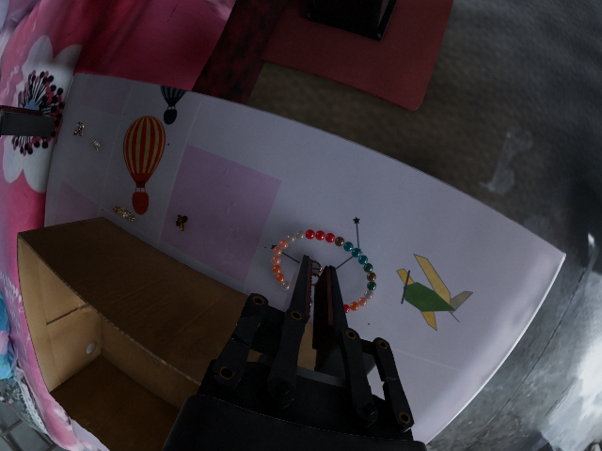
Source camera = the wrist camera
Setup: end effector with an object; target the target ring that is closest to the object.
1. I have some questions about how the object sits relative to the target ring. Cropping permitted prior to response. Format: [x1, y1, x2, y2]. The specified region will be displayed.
[270, 220, 370, 320]
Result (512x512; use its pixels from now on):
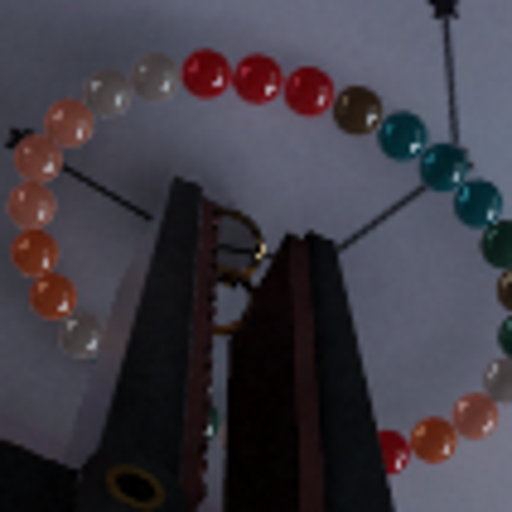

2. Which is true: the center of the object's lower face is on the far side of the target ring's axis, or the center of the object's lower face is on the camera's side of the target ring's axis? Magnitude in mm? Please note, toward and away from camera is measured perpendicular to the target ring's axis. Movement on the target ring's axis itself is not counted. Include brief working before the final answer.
Leading end at [212, 295], target ring at [223, 251]
Gap along the axis ≈ 11.3 mm
Pushed straight on, it lands at [222, 271]
Its miss has a component of 19.7 px away from the camera
Scale that way ≈ 5.95 px/mm
Offset = 19.7 / 5.95 = 3.3 mm
Final answer: 3.3 mm to the far side
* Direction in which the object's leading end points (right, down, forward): [0.09, -0.39, 0.92]
